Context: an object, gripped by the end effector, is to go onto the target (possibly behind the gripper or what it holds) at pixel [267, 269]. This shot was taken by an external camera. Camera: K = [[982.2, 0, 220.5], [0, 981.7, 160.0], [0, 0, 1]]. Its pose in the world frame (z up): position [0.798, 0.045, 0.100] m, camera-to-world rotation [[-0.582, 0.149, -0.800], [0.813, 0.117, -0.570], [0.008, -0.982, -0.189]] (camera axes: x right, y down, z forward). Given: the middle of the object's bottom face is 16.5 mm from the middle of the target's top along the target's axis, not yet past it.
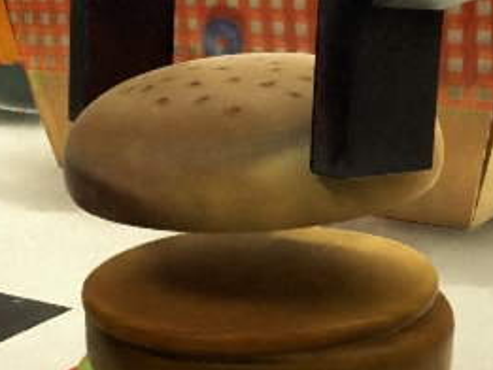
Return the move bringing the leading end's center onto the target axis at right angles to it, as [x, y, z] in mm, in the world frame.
[1.4, 4.4, 0.0]
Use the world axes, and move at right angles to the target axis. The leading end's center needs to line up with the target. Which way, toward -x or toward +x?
+x
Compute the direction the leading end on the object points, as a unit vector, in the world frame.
[-0.10, 0.02, -1.00]
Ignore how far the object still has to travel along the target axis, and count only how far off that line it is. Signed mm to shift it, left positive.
-2.9 mm
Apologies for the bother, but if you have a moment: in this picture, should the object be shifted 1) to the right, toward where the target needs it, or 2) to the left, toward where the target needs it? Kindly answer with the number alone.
1
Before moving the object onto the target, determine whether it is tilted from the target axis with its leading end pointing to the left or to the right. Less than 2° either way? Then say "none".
right
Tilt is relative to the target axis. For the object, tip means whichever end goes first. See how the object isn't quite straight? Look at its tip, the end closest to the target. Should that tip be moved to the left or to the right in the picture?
Left
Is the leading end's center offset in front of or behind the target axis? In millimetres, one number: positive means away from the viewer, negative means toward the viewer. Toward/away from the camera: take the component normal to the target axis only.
+3.6
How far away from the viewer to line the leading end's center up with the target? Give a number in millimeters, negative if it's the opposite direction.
-3.6
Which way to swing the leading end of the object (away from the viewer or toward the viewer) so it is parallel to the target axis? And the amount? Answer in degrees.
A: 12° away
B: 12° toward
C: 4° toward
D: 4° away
C
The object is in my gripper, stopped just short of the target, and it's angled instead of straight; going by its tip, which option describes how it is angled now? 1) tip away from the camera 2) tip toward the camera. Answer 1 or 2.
1
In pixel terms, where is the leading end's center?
(253,177)
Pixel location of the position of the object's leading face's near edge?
(251,238)
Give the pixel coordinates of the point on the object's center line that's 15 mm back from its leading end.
(248,97)
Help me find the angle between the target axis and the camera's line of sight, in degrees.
73
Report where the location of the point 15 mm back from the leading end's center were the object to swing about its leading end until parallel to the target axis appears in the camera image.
(254,96)
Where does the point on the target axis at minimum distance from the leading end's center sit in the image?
(269,181)
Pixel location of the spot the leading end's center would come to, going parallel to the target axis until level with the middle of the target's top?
(252,262)
